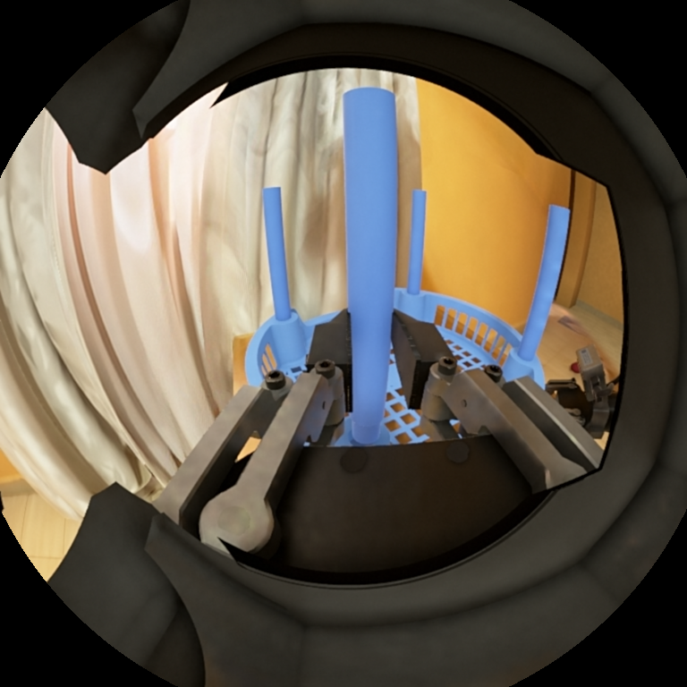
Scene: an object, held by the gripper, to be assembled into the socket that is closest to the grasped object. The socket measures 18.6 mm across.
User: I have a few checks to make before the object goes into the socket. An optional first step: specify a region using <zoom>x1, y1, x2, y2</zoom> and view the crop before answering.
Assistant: <zoom>300, 320, 440, 460</zoom>
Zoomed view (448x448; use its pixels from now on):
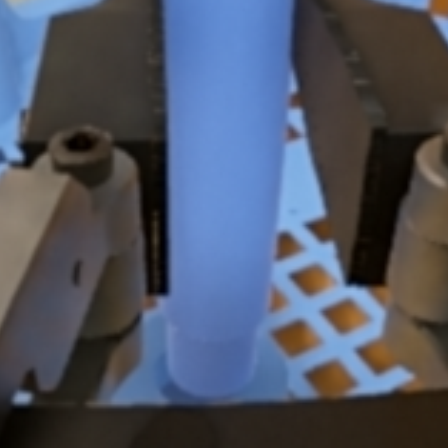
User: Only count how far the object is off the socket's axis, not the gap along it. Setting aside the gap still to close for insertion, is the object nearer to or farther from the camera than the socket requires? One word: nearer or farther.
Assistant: nearer
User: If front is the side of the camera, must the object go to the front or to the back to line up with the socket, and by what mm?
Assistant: To the back, 1.9 mm.
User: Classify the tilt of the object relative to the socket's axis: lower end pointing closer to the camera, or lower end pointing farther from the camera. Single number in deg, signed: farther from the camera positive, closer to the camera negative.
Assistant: 0
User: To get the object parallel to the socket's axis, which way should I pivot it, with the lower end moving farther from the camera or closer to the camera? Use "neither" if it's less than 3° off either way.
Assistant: neither
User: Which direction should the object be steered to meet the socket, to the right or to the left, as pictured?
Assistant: It should be steered to the left.
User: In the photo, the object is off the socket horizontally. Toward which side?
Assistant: The right side
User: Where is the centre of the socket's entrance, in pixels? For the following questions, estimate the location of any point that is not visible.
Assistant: (197, 373)
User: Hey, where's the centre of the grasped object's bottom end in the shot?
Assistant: (211, 366)
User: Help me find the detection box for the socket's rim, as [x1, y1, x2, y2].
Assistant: [153, 340, 241, 408]
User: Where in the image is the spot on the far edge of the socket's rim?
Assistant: (199, 340)
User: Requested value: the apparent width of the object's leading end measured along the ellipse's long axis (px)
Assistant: 87 px
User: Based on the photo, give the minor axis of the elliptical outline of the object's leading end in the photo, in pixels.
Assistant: 66 px
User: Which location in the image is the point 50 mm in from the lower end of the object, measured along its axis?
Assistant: (219, 176)
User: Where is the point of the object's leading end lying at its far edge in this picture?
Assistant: (212, 334)
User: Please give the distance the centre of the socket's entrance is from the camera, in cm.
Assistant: 18.2 cm
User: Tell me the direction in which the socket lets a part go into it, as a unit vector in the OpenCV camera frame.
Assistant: [0.02, 0.86, 0.51]
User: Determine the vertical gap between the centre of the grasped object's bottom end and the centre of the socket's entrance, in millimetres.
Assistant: 5.0 mm
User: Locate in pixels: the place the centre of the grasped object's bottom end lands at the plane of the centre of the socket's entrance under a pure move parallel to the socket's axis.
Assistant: (210, 381)
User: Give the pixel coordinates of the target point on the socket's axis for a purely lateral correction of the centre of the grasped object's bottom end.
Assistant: (197, 358)
